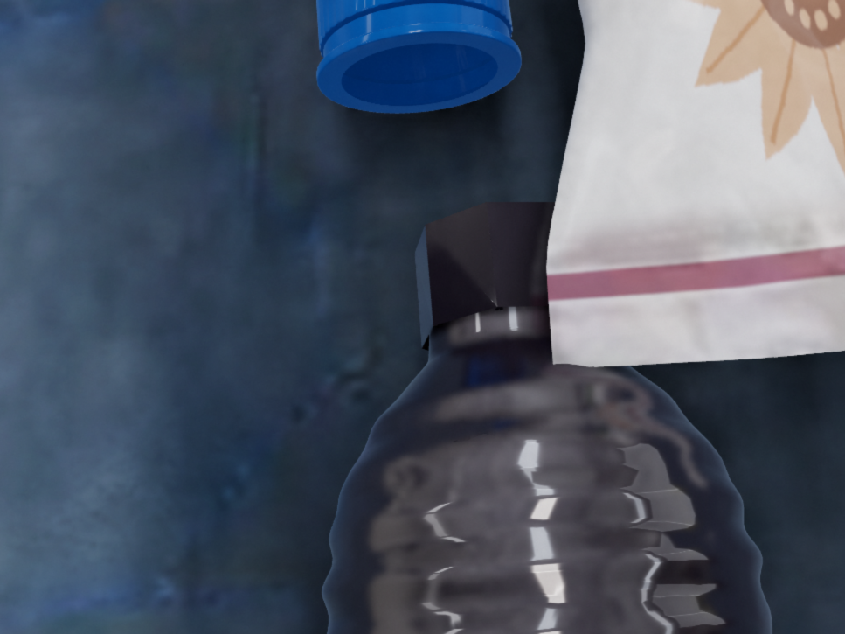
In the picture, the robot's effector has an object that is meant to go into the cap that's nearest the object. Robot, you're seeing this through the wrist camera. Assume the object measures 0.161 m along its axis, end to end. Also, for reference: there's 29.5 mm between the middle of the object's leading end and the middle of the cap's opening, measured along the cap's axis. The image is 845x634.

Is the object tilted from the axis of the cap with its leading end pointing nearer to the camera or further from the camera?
further
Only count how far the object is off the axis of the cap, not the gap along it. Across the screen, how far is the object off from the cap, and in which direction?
9.9 mm to the right
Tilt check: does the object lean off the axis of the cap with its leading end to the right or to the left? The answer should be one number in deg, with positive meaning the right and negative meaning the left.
1
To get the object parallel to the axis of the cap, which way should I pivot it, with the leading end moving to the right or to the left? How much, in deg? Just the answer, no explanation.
left, 1°
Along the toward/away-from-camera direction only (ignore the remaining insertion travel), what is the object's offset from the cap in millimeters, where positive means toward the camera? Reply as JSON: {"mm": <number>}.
{"mm": 9.1}
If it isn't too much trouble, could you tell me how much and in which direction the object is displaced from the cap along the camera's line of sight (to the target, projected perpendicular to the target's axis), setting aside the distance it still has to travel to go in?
9.1 mm toward the camera
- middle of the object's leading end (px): (502, 239)
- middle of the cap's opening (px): (419, 76)
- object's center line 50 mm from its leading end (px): (539, 594)
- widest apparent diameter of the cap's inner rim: 156 px
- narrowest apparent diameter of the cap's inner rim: 60 px
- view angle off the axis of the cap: 68°
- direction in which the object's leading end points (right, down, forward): [-0.07, -0.95, 0.30]
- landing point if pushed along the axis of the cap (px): (481, 45)
